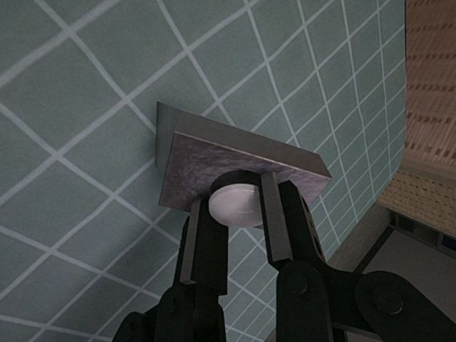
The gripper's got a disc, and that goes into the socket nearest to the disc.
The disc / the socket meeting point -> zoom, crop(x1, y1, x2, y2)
crop(180, 120, 310, 250)
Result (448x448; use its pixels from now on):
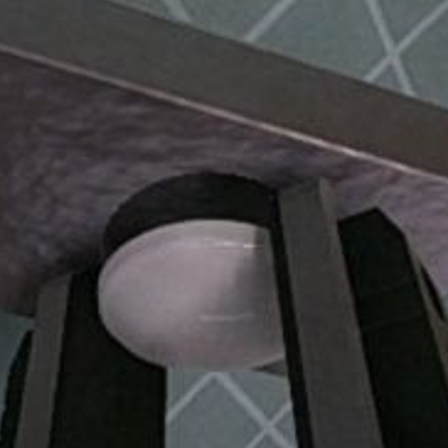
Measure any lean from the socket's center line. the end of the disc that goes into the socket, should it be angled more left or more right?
left
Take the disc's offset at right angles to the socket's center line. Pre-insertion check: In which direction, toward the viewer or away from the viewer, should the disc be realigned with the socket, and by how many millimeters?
Away from the viewer, 2.6 mm
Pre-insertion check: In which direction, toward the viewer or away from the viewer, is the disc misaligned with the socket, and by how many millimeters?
Toward the viewer, 2.6 mm
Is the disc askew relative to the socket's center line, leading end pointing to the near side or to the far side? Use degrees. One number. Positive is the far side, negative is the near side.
-6
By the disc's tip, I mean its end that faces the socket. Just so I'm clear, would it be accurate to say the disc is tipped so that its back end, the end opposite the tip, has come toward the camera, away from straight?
No
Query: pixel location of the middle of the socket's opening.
[206, 255]
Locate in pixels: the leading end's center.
[210, 264]
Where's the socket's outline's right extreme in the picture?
[312, 251]
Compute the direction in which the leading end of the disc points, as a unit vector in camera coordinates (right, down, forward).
[0.03, -0.70, 0.71]
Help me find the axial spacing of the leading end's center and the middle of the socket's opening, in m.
0.0045
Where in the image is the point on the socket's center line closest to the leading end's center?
[207, 278]
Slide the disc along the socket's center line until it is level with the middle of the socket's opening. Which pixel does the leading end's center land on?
[208, 241]
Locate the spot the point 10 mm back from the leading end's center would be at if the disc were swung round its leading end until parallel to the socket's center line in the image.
[212, 320]
